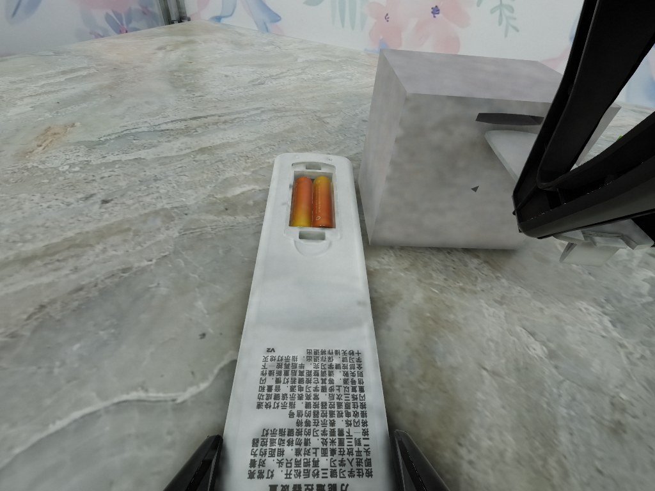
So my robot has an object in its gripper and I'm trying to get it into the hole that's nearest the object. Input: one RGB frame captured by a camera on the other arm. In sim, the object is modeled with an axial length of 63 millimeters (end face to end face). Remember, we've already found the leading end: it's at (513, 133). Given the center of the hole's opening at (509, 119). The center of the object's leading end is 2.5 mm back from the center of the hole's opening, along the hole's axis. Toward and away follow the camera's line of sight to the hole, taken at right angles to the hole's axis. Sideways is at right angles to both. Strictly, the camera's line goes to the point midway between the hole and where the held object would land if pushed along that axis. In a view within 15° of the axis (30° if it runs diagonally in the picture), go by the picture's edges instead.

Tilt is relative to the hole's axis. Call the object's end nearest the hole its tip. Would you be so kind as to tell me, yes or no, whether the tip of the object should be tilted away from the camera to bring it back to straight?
No
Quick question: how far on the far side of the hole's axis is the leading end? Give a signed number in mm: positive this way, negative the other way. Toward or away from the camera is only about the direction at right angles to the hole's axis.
5
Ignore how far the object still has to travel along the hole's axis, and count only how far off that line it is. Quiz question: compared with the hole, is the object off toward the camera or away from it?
Away from it
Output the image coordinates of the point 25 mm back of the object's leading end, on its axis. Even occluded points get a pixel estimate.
(541, 167)
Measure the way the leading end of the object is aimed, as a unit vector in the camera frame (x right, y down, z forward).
[0.06, -0.70, 0.71]
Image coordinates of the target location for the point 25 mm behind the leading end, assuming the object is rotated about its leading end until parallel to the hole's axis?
(548, 167)
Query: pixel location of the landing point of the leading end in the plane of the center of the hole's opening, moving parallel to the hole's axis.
(510, 131)
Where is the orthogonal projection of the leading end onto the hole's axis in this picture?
(512, 122)
